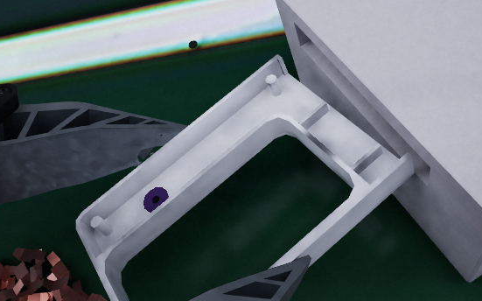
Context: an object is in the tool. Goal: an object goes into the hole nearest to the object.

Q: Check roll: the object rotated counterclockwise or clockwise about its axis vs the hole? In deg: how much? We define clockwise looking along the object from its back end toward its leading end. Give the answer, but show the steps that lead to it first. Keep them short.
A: Across its leading end, its midline runs from (281, 63) to (413, 164)
Matched to the hole, that would run from (278, 55) to (413, 170)
So it's rolled about 8° counterclockwise
Answer: 8° counterclockwise

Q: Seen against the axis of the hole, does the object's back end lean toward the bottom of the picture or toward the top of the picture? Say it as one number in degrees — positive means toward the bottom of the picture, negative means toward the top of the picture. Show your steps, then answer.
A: Leading end at (338, 107)
50 mm back along its center line: (225, 202)
If it were straight, that would be at (216, 188)
The difference has a component of 16.8 px toward the bottom of the picture
At about 3.05 px/mm, that's 16.8 / 3.05 = 5.5 mm
Its back end leans asin(5.5 / 50) = 6° that way, so its leading end points toward the top of the picture
Answer: 6

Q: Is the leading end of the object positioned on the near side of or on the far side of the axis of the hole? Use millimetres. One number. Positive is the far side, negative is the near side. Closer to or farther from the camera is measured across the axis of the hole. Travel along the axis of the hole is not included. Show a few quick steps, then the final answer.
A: Leading end at (338, 107), hole at (355, 97)
Gap along the axis ≈ 5.0 mm
Pushed straight in, it lands at (350, 99)
Its miss has a component of 4.5 px to the far side
Scale that way ≈ 0.75 px/mm
Offset = 4.5 / 0.75 = 6.0 mm
Answer: 6.0

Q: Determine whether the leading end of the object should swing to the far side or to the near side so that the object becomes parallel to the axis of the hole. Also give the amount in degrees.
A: 5° to the near side
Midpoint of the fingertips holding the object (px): (242, 188)
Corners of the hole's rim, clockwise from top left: (293, 21), (430, 167), (427, 186), (300, 46)
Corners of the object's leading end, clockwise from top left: (277, 54), (411, 155), (414, 172), (284, 71)
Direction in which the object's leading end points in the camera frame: [0.77, -0.62, 0.13]
